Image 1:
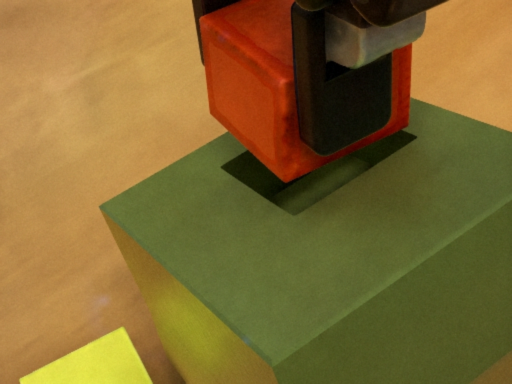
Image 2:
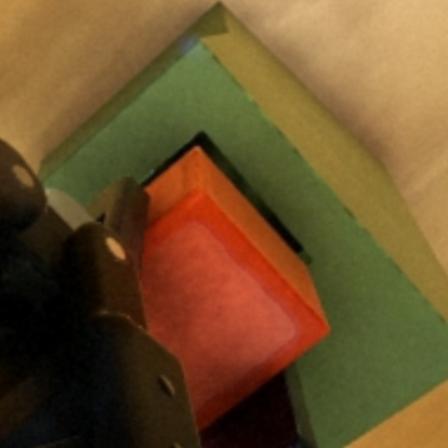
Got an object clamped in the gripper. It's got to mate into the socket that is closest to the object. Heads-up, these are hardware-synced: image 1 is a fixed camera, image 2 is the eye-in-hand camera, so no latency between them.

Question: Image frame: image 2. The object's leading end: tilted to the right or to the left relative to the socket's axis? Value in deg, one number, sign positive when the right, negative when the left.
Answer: -14
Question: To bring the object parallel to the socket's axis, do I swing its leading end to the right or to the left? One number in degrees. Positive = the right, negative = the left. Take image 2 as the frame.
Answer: 14
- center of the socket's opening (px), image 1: (313, 153)
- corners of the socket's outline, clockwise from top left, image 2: (83, 230), (201, 128), (315, 261), (187, 358)
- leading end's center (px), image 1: (305, 121)
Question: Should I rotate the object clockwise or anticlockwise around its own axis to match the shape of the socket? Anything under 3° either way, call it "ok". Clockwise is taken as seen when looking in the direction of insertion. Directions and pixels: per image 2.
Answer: ok
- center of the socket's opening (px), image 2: (194, 245)
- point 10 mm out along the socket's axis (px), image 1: (303, 120)
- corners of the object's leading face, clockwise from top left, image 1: (206, 115), (323, 67), (410, 127), (285, 185)
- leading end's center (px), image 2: (187, 258)
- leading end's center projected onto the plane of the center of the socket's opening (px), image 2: (196, 245)
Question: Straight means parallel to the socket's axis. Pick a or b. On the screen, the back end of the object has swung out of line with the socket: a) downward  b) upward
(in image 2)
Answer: a
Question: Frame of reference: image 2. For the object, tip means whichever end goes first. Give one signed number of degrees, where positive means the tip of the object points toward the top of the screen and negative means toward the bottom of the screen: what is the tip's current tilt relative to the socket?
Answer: 5
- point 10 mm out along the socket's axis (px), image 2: (184, 258)
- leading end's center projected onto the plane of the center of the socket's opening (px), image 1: (315, 152)
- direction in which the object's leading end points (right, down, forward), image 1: [0.07, 0.77, 0.63]
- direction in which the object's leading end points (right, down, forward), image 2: [0.04, -0.16, 0.99]
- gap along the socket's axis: 9.7 mm
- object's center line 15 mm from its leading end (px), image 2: (188, 288)
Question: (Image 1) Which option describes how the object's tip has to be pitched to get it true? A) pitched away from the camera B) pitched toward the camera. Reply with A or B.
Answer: B
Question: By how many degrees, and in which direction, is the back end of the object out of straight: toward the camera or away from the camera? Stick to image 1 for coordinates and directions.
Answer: 8°, toward the camera
